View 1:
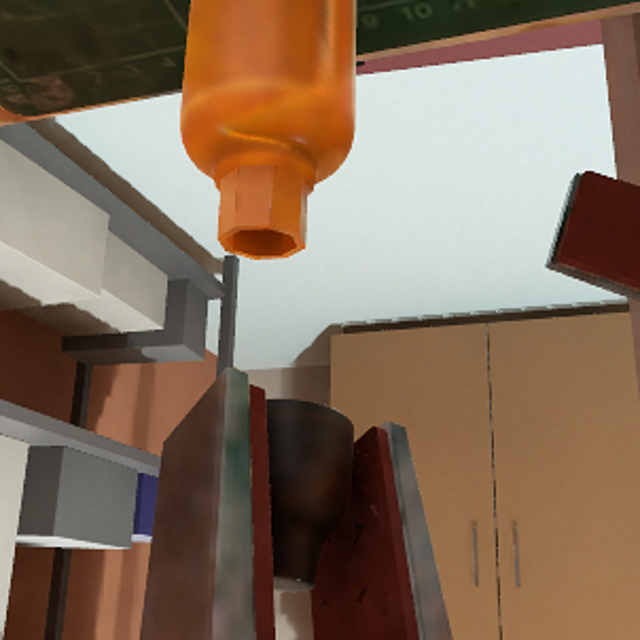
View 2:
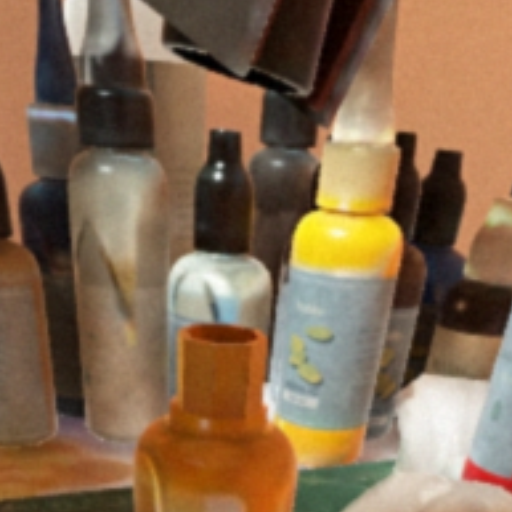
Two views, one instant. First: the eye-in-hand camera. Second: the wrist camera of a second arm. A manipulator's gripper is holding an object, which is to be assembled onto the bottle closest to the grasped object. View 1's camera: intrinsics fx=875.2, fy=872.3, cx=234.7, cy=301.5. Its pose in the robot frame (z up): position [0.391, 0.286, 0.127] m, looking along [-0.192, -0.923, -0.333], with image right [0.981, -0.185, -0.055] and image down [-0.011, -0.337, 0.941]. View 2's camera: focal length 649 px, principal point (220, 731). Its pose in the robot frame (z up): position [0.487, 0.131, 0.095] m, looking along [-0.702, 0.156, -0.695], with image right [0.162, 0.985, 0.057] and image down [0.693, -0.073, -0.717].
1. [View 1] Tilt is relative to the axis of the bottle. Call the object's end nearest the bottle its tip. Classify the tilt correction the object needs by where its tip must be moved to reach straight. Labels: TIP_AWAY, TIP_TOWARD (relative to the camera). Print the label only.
TIP_TOWARD
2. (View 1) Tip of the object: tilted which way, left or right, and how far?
3.2° to the right
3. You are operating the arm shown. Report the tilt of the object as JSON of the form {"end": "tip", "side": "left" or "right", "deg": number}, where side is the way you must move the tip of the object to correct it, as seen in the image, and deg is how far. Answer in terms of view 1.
{"end": "tip", "side": "left", "deg": 3.2}
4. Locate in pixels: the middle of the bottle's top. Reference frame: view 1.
(261, 243)
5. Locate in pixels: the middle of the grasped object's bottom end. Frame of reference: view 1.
(292, 422)
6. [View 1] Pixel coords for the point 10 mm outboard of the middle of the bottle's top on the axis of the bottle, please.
(258, 298)
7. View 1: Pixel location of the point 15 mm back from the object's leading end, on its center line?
(283, 516)
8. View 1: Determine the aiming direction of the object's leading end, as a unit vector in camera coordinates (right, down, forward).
[0.12, -0.86, 0.49]
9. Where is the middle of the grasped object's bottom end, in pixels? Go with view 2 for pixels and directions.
(236, 71)
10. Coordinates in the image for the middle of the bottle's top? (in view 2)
(222, 334)
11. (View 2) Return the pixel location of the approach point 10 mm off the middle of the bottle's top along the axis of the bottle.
(226, 260)
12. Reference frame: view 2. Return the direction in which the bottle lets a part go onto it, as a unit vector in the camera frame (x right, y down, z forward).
[-0.06, 0.72, 0.69]
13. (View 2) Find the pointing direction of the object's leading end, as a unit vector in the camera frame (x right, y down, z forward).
[-0.23, 0.74, 0.63]
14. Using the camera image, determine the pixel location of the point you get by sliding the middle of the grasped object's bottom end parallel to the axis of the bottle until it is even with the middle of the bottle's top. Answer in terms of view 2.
(221, 343)
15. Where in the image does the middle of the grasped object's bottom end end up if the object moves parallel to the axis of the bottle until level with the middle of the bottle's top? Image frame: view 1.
(298, 244)
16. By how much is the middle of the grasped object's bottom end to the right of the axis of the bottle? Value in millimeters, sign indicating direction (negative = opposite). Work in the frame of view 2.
-0.1
